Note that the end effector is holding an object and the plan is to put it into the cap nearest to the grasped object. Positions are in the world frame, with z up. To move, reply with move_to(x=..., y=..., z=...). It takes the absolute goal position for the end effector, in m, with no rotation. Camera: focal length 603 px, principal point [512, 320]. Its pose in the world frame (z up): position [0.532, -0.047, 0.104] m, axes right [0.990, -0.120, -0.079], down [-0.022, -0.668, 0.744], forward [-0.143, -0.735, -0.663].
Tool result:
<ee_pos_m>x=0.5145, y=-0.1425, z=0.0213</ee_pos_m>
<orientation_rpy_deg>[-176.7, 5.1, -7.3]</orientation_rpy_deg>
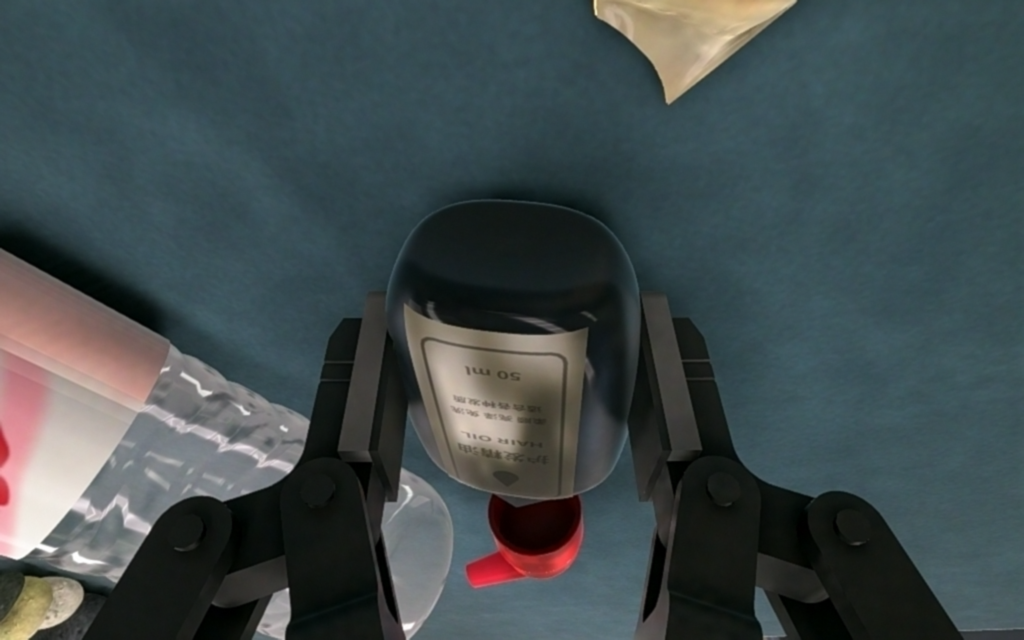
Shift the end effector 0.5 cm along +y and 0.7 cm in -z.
move_to(x=0.5145, y=-0.1375, z=0.0143)
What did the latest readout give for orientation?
[-176.7, 5.1, -7.3]
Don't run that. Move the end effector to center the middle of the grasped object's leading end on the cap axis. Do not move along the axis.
move_to(x=0.5141, y=-0.1425, z=0.0197)
